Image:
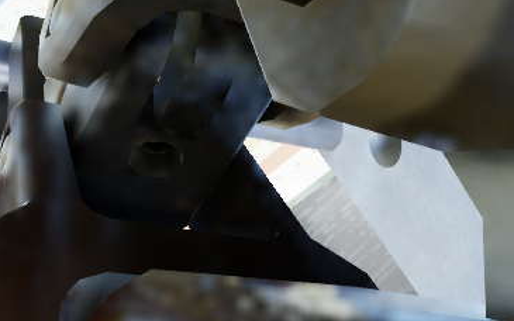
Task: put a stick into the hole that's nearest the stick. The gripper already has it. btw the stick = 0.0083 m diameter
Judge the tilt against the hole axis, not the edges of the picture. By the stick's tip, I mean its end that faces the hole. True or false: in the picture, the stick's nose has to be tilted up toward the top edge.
True
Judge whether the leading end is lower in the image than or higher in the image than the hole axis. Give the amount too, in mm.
Higher, 2.8 mm
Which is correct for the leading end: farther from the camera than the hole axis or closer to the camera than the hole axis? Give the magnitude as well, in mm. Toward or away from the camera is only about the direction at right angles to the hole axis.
Closer, 2.2 mm
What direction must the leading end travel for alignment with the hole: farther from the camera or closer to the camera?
Farther
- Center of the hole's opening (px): (384, 142)
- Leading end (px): (333, 132)
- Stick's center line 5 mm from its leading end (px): (313, 128)
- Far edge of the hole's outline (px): (369, 142)
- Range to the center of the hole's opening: 15.8 cm
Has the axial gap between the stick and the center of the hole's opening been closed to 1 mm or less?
No
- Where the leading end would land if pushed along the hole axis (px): (389, 128)
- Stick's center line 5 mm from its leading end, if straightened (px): (313, 133)
